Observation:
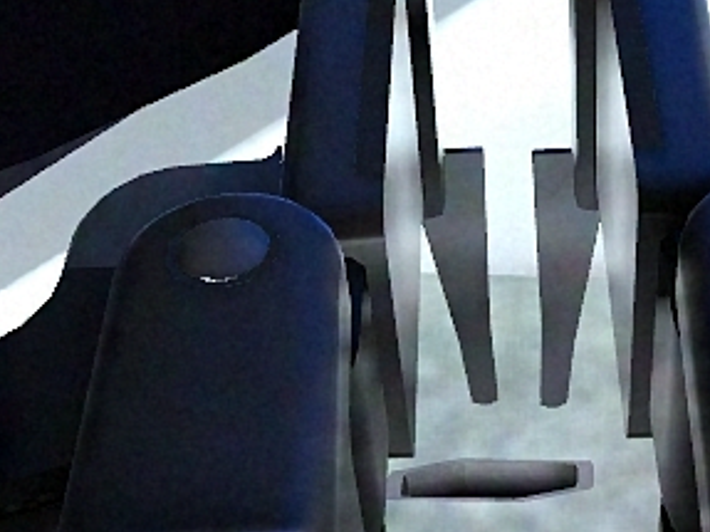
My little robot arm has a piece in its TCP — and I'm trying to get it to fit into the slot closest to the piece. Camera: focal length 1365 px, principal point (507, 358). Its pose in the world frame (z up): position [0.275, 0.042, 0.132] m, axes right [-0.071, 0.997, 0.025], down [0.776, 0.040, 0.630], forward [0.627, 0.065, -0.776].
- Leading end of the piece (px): (519, 403)
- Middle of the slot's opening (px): (489, 480)
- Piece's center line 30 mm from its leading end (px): (506, 128)
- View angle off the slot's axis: 46 deg
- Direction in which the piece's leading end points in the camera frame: [0.04, 0.78, 0.62]
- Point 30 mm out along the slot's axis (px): (475, 221)
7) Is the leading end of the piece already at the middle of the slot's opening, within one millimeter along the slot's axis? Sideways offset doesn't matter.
No
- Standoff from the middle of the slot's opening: 6.3 mm
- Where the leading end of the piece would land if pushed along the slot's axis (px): (521, 451)
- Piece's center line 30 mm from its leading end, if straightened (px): (509, 130)
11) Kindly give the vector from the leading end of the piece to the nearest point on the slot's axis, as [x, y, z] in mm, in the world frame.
[0.3, -3.2, 3.8]
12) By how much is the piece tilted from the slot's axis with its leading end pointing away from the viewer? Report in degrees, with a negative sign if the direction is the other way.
-1
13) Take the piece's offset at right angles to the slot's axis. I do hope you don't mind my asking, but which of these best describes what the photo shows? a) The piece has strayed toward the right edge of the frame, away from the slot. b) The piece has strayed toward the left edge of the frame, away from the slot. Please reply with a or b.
a
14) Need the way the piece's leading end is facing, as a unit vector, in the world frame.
[0.99, 0.11, 0.01]
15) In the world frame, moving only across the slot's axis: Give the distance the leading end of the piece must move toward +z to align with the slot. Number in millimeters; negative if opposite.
3.8
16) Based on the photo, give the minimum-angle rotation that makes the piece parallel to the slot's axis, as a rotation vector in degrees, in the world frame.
[0, 1, 0]
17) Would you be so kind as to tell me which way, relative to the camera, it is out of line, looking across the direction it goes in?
Away from the camera
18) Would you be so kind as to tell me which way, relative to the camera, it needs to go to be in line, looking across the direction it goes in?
Toward the camera
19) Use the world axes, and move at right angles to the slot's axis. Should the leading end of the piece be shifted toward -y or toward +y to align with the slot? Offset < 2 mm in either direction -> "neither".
-y
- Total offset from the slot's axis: 5.0 mm
